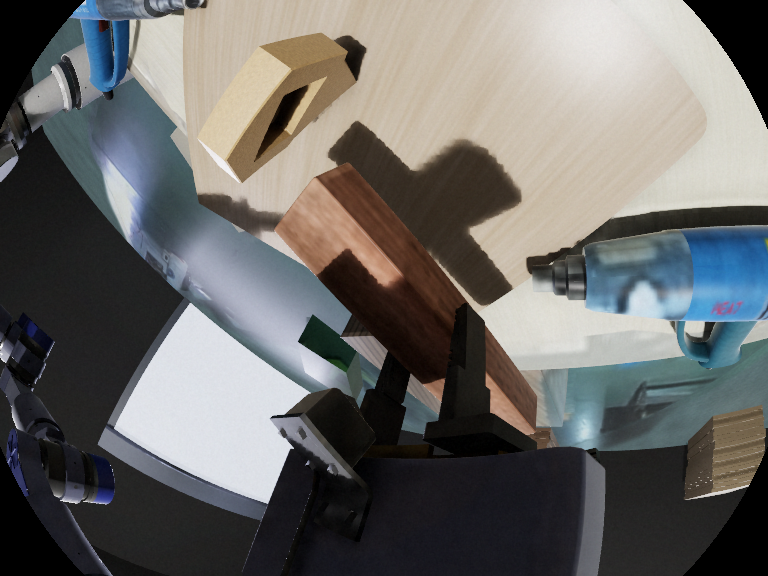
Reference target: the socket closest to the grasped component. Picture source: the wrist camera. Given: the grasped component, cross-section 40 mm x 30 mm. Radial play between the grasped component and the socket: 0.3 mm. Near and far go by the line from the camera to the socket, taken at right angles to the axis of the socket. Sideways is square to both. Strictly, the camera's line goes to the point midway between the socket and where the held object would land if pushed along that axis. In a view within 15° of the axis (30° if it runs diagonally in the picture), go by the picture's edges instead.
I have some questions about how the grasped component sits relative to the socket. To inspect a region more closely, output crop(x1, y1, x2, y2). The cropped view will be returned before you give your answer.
crop(80, 0, 550, 470)
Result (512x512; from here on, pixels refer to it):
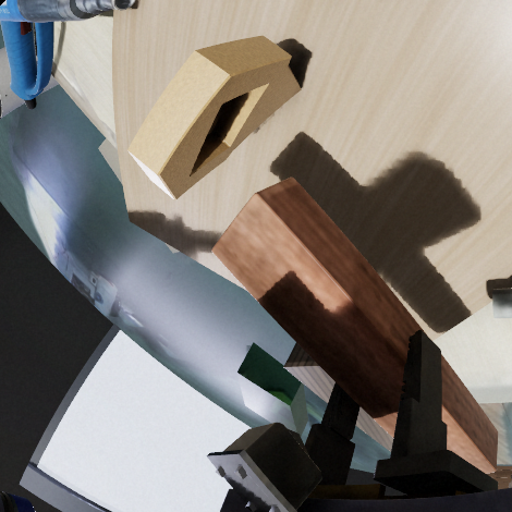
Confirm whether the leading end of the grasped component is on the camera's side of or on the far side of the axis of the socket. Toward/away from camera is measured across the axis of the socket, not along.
far side
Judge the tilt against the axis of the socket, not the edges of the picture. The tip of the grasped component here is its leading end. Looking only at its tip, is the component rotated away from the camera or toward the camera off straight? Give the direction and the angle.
Away from the camera, 8°
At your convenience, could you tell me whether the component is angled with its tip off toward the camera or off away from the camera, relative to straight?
Away
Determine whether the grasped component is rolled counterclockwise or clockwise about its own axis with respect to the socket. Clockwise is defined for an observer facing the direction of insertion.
clockwise
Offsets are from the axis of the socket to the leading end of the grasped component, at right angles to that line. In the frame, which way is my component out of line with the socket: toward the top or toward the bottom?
bottom
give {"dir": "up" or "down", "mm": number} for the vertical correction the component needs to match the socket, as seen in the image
{"dir": "up", "mm": 20.8}
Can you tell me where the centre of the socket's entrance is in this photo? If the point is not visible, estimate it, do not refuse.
(227, 129)
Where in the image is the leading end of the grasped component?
(250, 212)
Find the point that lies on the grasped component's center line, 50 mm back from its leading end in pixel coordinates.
(324, 294)
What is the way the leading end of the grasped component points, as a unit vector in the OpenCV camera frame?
[-0.66, -0.72, -0.22]
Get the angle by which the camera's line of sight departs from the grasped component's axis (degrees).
79°
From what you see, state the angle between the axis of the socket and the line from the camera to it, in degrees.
73°
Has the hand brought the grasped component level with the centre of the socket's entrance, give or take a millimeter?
no
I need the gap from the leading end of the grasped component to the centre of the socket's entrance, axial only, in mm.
30.1 mm
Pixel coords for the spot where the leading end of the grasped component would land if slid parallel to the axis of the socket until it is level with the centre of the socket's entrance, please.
(200, 171)
